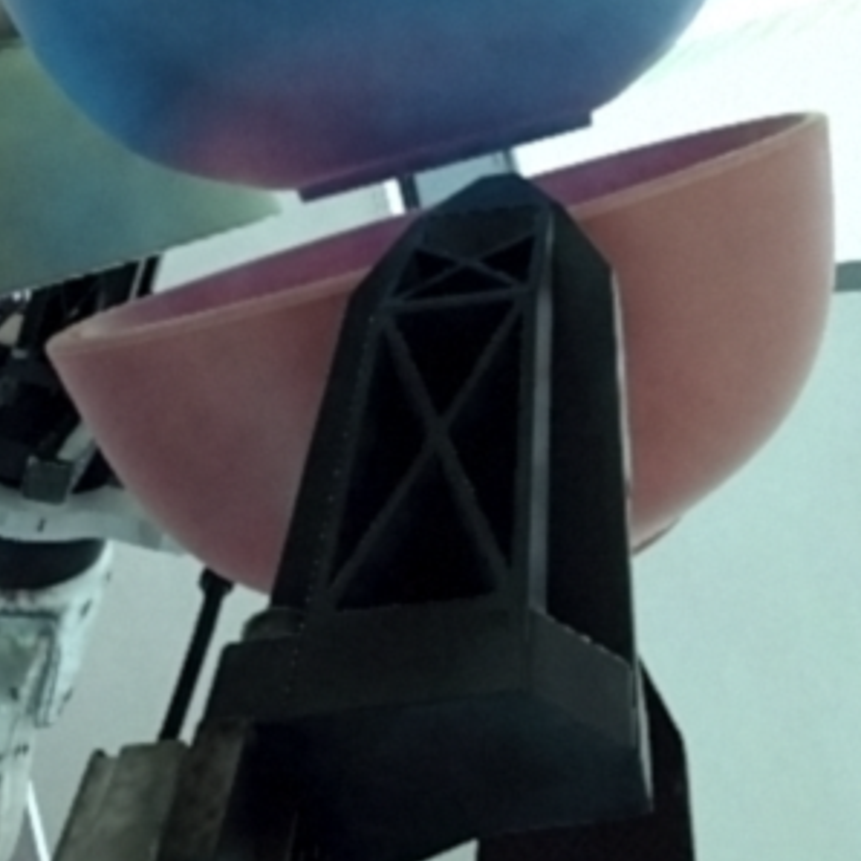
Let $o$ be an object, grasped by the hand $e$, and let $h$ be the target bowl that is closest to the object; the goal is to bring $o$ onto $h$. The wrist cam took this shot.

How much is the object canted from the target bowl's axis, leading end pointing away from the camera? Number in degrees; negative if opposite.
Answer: -1
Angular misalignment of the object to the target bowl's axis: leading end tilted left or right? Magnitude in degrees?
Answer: left, 1 deg
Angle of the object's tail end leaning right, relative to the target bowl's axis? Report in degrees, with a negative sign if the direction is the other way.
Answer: 1
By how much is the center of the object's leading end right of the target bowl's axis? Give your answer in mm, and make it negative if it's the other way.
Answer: -1.1
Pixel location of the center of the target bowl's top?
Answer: [451, 165]
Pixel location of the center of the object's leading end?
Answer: [456, 211]
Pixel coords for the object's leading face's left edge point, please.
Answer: [65, 327]
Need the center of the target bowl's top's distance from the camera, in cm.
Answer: 21.0 cm
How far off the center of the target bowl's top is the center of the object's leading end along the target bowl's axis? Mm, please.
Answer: 8.2 mm
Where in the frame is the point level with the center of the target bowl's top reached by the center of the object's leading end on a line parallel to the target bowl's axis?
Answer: [444, 166]
